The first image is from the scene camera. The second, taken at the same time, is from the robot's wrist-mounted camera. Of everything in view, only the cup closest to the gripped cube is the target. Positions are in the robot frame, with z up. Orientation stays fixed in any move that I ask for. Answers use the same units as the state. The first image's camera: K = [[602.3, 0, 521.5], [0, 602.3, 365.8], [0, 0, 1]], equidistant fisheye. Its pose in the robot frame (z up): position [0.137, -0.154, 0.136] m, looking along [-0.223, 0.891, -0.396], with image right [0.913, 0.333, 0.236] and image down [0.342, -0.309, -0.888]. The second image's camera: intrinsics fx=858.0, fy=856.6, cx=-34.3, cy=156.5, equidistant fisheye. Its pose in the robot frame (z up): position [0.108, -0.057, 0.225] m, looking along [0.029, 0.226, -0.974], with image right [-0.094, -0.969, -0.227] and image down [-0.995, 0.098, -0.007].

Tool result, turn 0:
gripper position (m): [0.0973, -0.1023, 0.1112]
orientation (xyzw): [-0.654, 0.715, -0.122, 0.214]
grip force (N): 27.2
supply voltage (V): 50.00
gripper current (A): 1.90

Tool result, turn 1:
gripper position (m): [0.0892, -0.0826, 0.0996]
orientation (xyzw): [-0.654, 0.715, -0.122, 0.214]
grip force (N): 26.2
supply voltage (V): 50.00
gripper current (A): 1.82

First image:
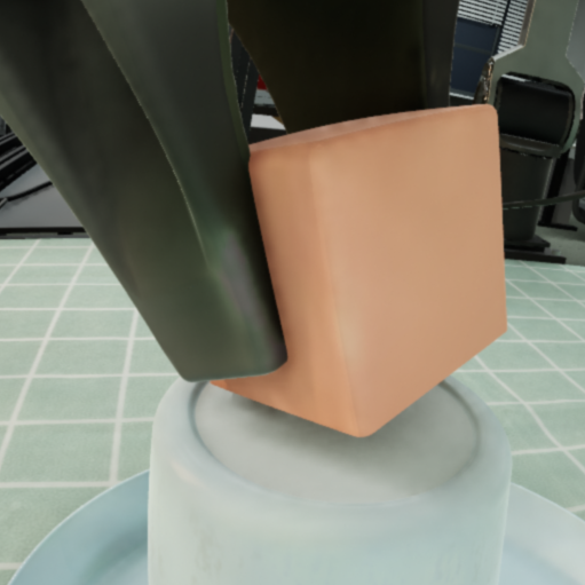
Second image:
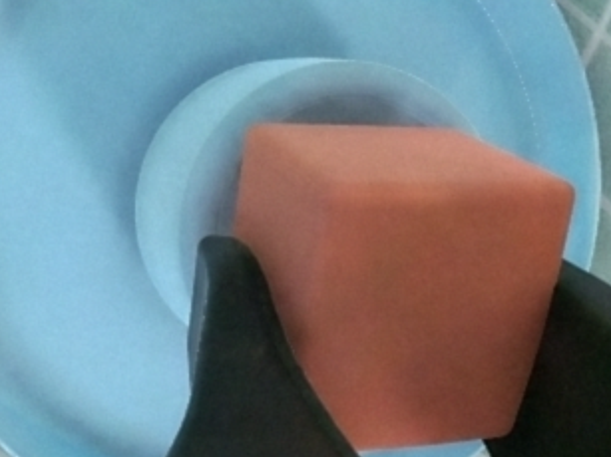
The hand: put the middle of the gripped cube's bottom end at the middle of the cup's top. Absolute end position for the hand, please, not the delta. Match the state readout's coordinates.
[0.0885, -0.0862, 0.0905]

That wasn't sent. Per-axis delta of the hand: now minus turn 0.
[-0.0081, 0.0197, -0.0116]

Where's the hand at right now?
[0.0892, -0.0826, 0.0996]
